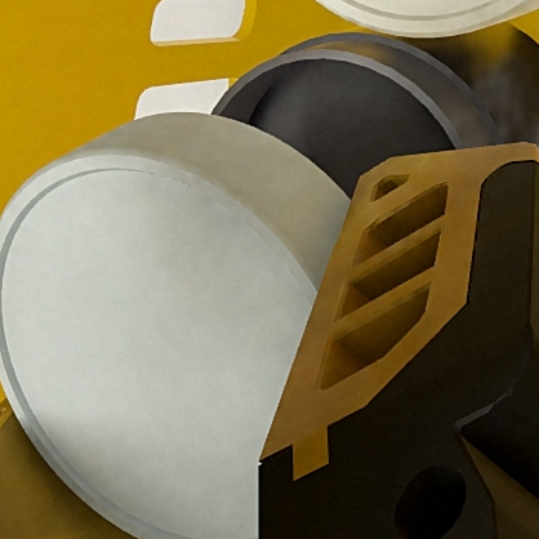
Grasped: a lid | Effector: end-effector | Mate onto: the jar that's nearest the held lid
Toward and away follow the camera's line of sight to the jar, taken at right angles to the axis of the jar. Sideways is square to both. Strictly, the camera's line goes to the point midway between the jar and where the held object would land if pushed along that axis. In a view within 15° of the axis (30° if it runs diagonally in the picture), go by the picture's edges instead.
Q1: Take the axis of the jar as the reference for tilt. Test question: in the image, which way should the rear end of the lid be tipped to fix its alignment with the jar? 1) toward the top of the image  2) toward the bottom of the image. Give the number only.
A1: 1
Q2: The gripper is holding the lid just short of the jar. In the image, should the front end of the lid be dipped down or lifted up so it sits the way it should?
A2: down
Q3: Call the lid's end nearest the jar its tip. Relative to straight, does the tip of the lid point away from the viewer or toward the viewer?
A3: toward
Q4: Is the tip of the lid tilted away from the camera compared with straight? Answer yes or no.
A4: no
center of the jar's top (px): (328, 208)
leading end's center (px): (217, 312)
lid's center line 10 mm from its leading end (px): (176, 345)
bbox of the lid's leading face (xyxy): [50, 111, 413, 502]
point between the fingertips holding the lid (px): (224, 299)
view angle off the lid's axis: 41°
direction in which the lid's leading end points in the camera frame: [0.53, -0.28, 0.80]
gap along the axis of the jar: 33.8 mm
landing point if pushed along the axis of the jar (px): (332, 246)
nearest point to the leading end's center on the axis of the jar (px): (212, 268)
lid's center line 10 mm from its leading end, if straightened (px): (175, 336)
